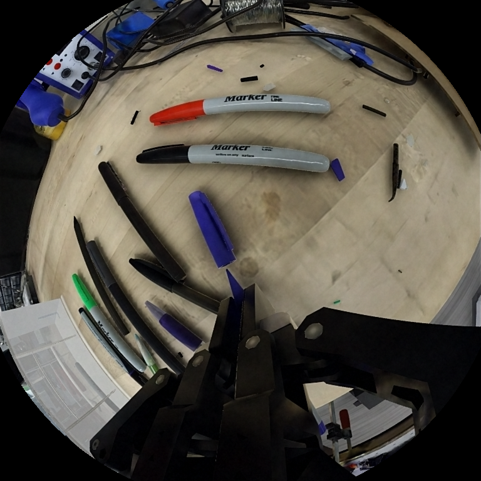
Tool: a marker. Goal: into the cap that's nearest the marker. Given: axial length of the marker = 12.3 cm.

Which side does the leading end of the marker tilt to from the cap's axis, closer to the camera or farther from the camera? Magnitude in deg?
Unclear from this view: probably between 15° closer and 18° farther. I'd look again from closer, or from another side.
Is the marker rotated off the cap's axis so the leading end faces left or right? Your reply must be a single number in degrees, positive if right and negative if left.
-1
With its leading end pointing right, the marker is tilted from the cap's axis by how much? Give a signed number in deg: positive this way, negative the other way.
-1
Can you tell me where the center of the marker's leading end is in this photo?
(226, 269)
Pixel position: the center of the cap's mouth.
(227, 264)
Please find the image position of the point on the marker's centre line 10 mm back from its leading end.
(234, 284)
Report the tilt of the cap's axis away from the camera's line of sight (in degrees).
86
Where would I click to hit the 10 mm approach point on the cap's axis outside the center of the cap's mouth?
(235, 279)
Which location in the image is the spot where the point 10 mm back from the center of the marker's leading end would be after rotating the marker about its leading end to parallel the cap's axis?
(234, 284)
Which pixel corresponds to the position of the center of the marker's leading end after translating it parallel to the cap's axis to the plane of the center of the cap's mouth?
(224, 265)
